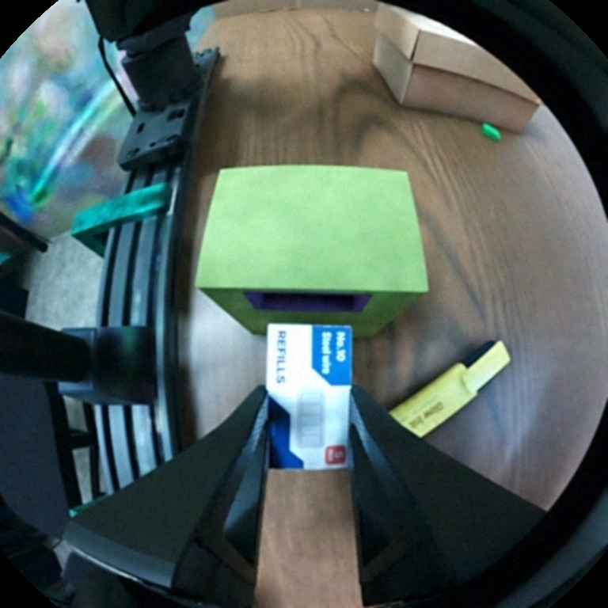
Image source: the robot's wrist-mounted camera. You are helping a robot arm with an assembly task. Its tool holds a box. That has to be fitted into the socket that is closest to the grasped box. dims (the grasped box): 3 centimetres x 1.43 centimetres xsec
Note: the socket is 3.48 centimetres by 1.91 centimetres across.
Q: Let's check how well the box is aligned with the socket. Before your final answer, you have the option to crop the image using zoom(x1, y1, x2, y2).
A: zoom(140, 240, 410, 510)
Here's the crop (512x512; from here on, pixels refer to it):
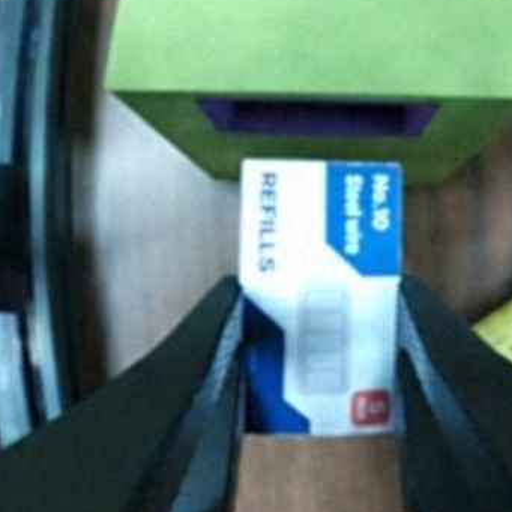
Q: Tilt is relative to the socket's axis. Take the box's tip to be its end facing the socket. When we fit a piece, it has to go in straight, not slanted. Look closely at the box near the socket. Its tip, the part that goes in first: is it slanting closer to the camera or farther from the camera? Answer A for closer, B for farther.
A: A
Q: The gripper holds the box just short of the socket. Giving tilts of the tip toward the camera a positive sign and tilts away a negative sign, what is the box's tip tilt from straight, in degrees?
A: +3°
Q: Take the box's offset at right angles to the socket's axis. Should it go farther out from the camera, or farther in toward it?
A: Farther in toward the camera, 13 mm.
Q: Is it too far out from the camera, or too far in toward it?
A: Too far out from the camera, 13 mm.
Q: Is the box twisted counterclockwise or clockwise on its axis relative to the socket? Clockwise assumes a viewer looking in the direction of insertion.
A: Clockwise
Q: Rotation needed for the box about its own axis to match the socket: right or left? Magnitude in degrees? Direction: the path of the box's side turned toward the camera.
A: Left, 6°
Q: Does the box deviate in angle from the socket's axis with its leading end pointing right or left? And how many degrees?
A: Left, 1°
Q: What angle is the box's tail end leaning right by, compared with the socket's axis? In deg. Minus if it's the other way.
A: 1
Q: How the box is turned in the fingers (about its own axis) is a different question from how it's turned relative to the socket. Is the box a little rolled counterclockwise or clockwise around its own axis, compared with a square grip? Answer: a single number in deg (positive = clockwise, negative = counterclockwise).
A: 4
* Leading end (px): (319, 166)
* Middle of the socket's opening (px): (318, 119)
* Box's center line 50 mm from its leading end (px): (316, 410)
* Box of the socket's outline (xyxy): [212, 100, 423, 134]
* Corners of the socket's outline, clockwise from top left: (212, 100), (423, 104), (405, 134), (231, 130)
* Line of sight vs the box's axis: 82°
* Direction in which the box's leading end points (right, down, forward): [0.02, -0.97, 0.23]
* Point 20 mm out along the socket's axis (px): (315, 230)
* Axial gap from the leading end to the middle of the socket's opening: 6 mm
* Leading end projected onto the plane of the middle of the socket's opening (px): (320, 137)
